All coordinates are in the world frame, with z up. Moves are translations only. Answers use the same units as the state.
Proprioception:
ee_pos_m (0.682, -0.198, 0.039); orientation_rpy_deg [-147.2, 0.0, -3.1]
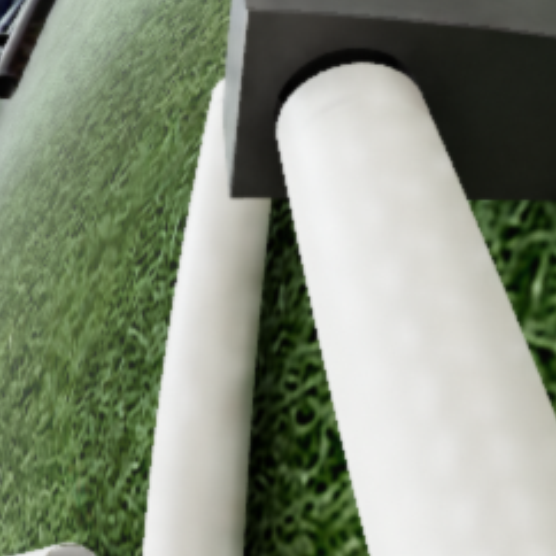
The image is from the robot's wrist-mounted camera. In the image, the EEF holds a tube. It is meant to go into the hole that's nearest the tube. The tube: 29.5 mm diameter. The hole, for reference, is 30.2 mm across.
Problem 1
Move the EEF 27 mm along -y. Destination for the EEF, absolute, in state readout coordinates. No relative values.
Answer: (0.682, -0.225, 0.039)
